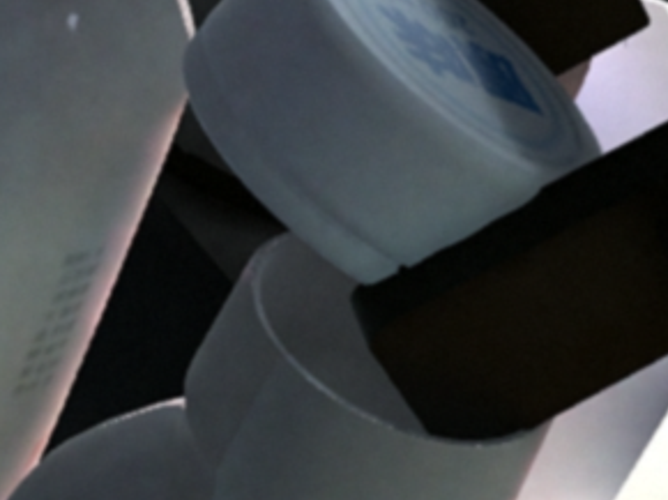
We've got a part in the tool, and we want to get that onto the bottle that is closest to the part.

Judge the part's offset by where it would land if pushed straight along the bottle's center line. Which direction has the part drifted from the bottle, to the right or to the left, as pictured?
It has drifted to the left.

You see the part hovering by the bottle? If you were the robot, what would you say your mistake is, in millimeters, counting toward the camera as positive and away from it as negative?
-7.3 mm

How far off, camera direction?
7.3 mm too far from the camera.

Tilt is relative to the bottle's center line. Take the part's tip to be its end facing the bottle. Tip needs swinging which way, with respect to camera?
Away from the camera.

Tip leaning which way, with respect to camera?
Toward the camera.

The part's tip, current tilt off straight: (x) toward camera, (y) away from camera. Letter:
x

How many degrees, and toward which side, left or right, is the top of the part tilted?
13 degrees, right
